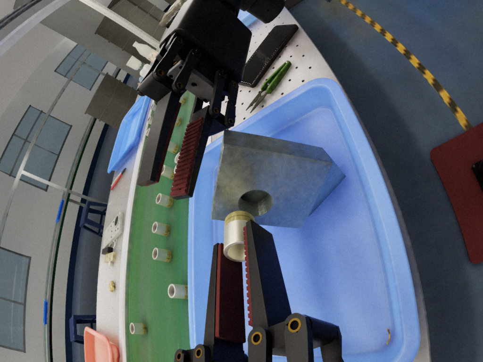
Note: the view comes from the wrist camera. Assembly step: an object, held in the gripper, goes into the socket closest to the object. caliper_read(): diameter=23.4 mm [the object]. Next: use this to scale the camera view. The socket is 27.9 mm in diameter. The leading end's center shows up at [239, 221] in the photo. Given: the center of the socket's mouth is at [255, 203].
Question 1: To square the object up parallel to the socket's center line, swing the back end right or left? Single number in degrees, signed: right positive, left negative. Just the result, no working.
1
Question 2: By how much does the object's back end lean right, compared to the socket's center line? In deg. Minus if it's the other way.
-1
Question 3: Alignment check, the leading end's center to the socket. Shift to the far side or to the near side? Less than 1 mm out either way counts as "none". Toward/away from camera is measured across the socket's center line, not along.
Near side
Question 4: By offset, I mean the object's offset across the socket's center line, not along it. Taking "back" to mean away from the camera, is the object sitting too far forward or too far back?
too far back
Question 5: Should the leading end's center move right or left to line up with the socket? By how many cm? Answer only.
Right, 1.36 cm
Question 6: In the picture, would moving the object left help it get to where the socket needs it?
No
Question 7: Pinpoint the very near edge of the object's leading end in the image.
[238, 210]
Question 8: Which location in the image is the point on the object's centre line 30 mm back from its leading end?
[240, 252]
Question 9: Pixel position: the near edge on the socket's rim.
[254, 189]
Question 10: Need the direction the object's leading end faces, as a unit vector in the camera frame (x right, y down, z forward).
[-0.03, -0.56, 0.83]
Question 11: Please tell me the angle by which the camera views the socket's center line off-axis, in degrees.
41°
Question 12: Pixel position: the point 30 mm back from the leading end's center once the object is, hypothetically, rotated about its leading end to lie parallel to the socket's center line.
[241, 252]
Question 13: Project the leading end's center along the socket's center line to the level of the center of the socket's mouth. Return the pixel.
[239, 210]
